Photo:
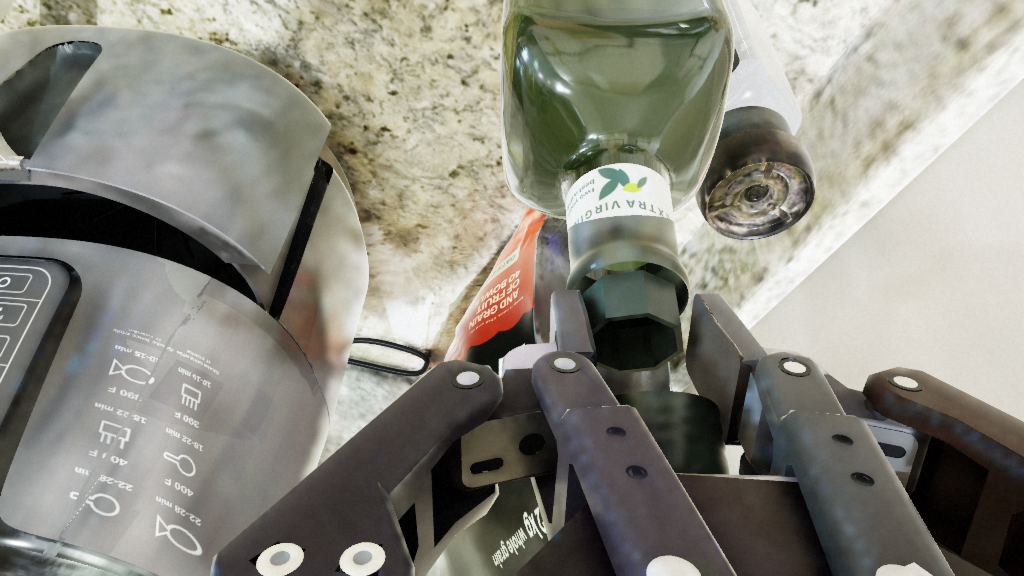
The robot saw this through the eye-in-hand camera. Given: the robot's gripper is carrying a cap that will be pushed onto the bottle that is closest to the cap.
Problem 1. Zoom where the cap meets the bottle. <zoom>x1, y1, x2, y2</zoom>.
<zoom>510, 280, 710, 480</zoom>
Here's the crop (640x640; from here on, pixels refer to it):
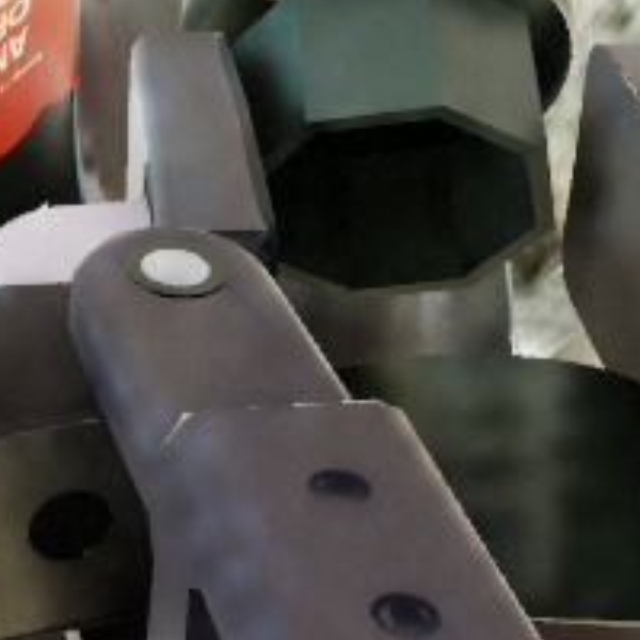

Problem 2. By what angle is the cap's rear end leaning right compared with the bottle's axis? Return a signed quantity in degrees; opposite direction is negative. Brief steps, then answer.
Leading end at (443, 433)
10 mm back along its center line: (456, 574)
If it were straight, that would be at (458, 564)
The difference has a component of 2.3 px left
At about 14.96 px/mm, that's 2.3 / 14.96 = 0.2 mm
Its rear end leans asin(0.2 / 10) = 1° that way, so its leading end points right
Answer: -1

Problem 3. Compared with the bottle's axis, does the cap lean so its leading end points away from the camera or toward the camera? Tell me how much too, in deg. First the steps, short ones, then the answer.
Leading end at (443, 433)
10 mm back along its center line: (456, 574)
If it were straight, that would be at (458, 564)
The difference has a component of 12.4 px away from the camera
At about 6.71 px/mm, that's 12.4 / 6.71 = 1.8 mm
Its rear end leans asin(1.8 / 10) = 10° that way, so its leading end points toward the camera
Answer: toward, 10°

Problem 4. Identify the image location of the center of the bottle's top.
(393, 208)

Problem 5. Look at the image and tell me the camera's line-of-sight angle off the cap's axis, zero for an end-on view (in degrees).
71°

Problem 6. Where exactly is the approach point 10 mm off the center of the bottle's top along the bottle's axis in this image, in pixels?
(405, 319)

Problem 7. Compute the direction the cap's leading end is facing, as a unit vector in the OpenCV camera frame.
[0.01, -0.87, 0.50]

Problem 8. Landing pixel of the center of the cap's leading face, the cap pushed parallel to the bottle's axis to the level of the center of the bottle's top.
(417, 207)

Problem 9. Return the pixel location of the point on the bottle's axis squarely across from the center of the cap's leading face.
(417, 434)
